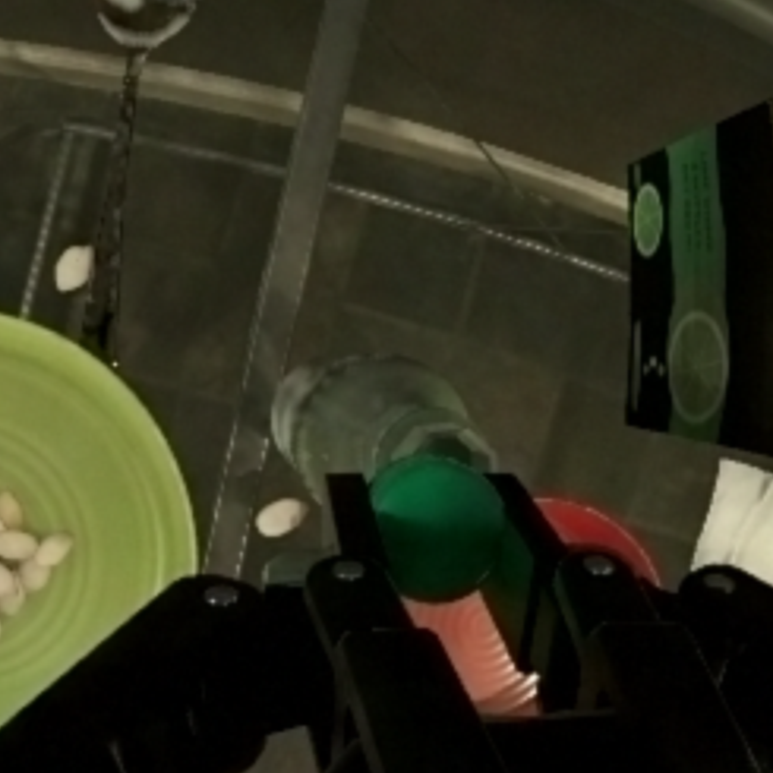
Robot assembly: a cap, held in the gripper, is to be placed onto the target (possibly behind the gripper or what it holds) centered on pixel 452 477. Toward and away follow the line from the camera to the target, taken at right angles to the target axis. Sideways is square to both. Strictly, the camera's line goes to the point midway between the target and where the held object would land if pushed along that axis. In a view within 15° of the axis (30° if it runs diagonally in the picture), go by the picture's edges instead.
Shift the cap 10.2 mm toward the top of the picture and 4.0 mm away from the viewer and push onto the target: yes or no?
No. Tilt the cap's tail end 4° away from the viewer, pivoting on its leading end. Then make that move, and push it straight on.
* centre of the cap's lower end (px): (422, 519)
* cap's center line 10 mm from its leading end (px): (432, 528)
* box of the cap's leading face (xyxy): [355, 452, 487, 585]
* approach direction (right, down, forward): [-0.05, -0.21, 0.98]
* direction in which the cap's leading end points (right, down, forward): [0.01, -0.18, 0.98]
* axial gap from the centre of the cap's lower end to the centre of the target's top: 10.0 mm
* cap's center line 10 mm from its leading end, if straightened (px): (436, 530)
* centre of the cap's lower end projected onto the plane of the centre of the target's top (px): (410, 510)
